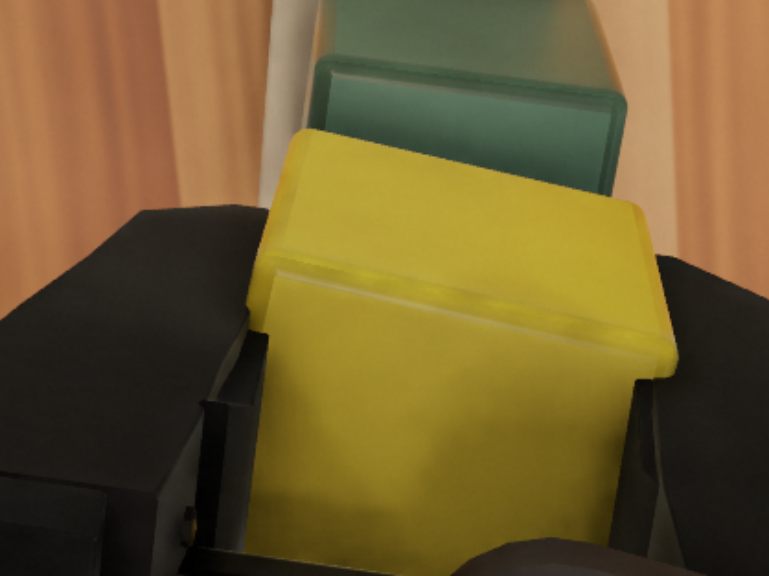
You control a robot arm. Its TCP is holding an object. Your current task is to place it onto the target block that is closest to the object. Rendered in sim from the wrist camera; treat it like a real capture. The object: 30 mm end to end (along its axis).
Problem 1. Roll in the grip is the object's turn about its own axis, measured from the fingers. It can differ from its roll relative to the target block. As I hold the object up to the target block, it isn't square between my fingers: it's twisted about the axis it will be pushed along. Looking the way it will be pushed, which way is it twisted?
Clockwise
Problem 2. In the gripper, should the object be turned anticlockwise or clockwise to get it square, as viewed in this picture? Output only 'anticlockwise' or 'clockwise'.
anticlockwise
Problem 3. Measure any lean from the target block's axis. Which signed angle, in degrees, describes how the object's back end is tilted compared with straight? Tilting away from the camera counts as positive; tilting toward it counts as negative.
-4.8°
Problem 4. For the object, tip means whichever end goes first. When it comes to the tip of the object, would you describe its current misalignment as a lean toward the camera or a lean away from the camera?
Away
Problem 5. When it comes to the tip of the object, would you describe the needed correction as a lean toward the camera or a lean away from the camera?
Toward
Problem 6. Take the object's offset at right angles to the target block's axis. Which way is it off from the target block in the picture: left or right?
Left
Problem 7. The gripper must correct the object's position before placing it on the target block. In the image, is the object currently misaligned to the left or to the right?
To the left
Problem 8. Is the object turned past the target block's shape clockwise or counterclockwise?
clockwise
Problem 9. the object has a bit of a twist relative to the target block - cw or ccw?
cw
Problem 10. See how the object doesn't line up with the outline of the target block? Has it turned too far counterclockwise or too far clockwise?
clockwise
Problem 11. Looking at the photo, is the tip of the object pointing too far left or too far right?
It's pointing too far right.
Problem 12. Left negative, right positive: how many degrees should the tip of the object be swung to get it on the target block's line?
-2.3°
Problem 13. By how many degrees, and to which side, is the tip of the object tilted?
2.3° to the right
